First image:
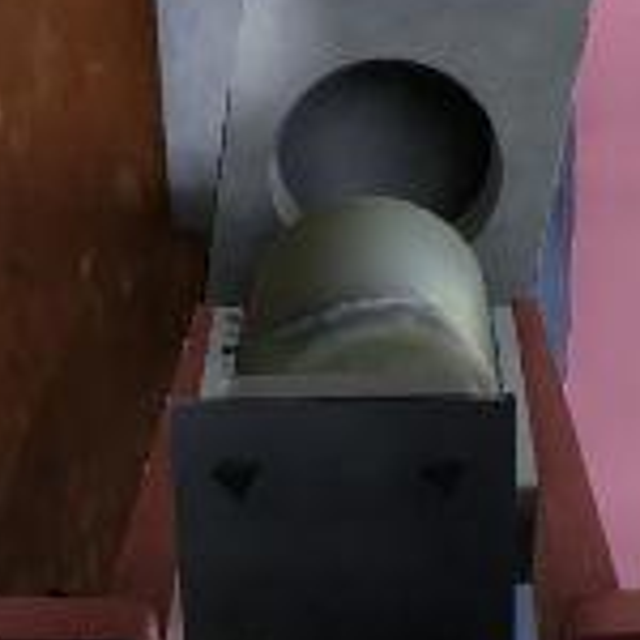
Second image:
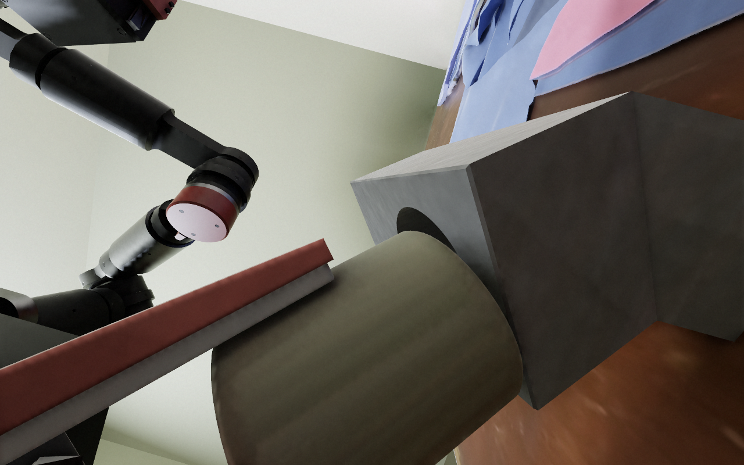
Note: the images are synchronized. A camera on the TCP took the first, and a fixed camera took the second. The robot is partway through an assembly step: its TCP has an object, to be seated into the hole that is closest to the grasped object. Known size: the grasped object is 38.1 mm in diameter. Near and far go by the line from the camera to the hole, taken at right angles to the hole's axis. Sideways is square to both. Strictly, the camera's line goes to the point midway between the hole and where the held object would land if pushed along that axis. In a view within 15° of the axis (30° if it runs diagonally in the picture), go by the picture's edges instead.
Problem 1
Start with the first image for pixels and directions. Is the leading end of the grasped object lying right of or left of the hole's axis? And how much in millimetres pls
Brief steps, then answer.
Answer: Leading end at (369, 299), hole at (386, 172)
Gap along the axis ≈ 7.5 mm
Pushed straight in, it lands at (368, 282)
Its miss has a component of 22.0 px left
Scale that way ≈ 5.94 px/mm
Offset = 22.0 / 5.94 = 3.7 mm
Answer: Left, 3.7 mm
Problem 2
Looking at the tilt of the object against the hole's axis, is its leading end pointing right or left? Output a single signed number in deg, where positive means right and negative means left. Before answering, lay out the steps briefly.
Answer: Leading end at (369, 299)
20 mm back along its center line: (368, 357)
If it were straight, that would be at (370, 350)
The difference has a component of 2.1 px left
At about 6.58 px/mm, that's 2.1 / 6.58 = 0.3 mm
Its rear end leans asin(0.3 / 20) = 1° that way, so its leading end points right
Answer: 1
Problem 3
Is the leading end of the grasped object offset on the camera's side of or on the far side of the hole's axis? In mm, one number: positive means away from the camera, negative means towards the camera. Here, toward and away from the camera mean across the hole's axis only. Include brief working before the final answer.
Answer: The first image: leading end at (369, 299), hole at (386, 172)
The second image: leading end at (448, 306), hole at (430, 267)
Let g be the gap along the axis, d the offset away from the first image's camera, and s the offset to the right in the first image
s ≈ -3.7 mm
In the first image it looks 20.7 mm out along the axis: 0.3 g + 0.95 d + 0.03 s = 20.7
In the second image it looks 0.8 mm out along the axis: 0.94 g - 0.33 d - 0.1 s = 0.8
Solving: g = 7.3 mm, d = 19.6 mm
Answer: 19.6
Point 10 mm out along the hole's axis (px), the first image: (387, 191)
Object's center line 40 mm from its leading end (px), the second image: (271, 420)
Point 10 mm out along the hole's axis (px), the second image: (401, 283)
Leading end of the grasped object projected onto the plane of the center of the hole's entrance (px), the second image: (475, 290)
